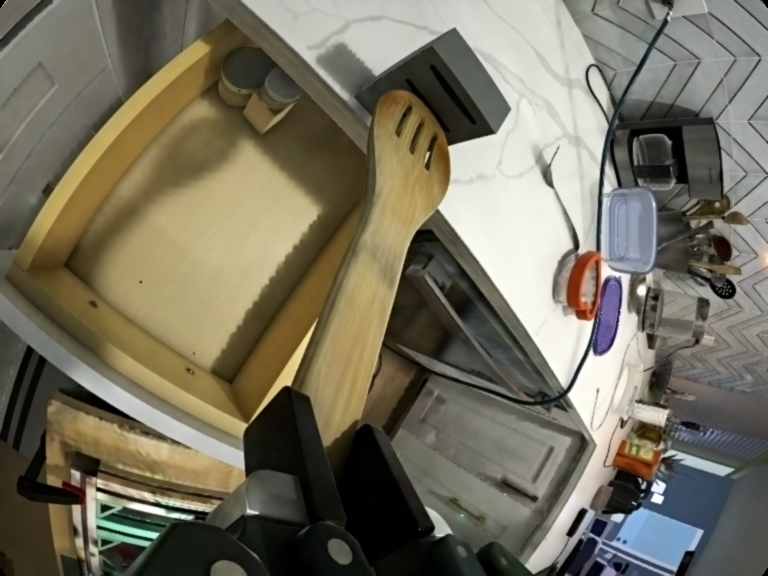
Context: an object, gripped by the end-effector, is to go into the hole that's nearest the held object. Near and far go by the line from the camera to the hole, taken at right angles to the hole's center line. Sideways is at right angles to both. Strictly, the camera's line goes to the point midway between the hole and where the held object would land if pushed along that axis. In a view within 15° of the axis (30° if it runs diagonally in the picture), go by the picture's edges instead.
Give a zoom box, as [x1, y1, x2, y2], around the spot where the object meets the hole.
[210, 20, 490, 300]
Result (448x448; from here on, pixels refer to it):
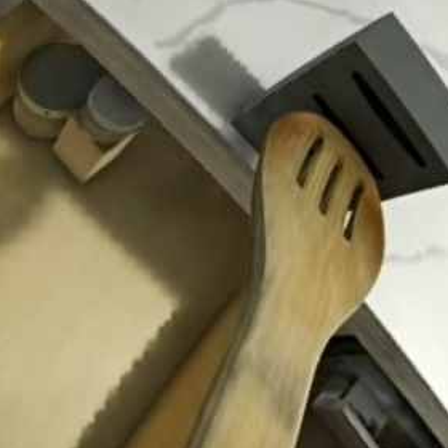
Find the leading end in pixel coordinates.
(348, 143)
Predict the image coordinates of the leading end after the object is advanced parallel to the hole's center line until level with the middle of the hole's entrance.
(350, 141)
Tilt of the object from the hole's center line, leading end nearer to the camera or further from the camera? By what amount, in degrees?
further, 22.5 degrees
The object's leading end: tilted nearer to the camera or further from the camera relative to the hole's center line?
further
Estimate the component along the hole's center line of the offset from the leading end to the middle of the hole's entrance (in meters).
0.0015 m
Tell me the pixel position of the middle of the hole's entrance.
(348, 138)
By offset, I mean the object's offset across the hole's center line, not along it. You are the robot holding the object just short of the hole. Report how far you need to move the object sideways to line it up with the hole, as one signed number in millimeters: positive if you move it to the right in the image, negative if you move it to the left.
-1.4 mm
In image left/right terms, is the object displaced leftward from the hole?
No
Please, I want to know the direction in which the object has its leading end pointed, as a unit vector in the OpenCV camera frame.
[0.24, -0.80, 0.54]
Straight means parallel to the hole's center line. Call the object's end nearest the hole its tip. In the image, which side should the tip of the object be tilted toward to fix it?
Right
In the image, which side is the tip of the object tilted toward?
Left
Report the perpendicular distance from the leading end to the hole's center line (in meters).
0.0015 m
